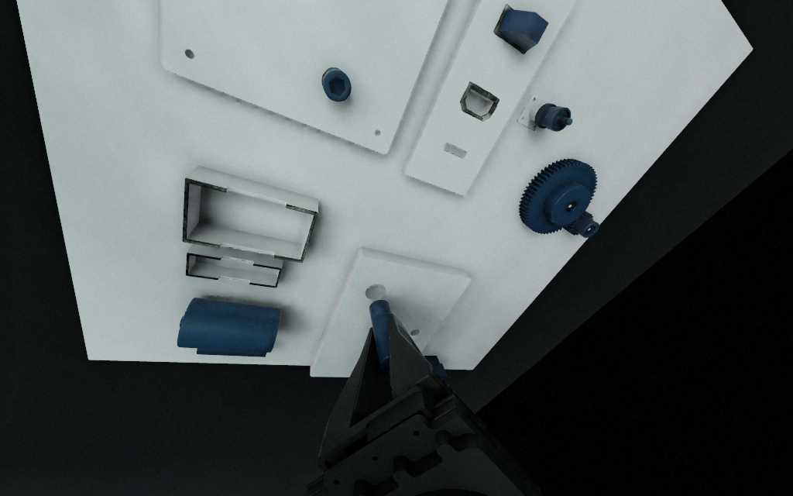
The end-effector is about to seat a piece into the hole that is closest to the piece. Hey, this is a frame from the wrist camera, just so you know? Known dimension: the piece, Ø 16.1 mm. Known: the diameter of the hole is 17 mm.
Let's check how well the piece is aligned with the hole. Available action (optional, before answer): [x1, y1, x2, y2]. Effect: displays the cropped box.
[290, 250, 410, 370]
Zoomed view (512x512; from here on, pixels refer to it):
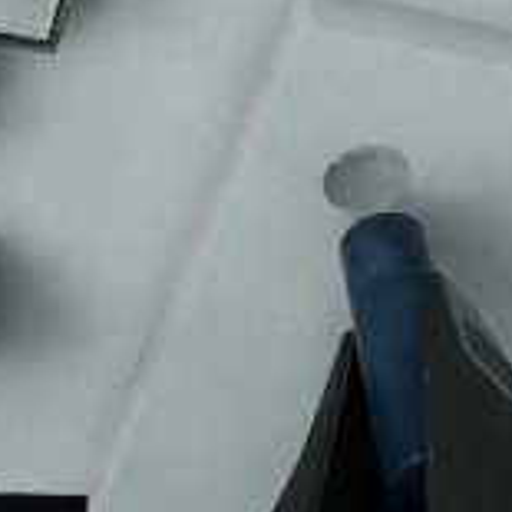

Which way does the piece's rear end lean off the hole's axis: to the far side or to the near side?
near side

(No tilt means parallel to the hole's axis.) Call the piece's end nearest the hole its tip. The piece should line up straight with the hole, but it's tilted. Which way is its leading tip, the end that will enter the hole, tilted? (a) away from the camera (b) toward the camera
a

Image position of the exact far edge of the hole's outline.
x=374, y=210

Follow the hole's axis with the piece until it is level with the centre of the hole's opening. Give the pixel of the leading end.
x=368, y=185

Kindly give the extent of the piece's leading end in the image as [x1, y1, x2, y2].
[338, 210, 425, 275]

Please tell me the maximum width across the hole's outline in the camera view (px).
89

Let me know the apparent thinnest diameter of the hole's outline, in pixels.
64

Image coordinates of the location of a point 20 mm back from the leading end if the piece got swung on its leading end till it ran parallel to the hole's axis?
x=404, y=331

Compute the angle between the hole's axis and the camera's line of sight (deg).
45

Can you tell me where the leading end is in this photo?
x=382, y=243

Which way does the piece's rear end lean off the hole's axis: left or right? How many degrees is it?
0°

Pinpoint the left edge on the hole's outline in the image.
x=323, y=191

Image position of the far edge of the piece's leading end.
x=389, y=273

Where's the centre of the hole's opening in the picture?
x=367, y=179
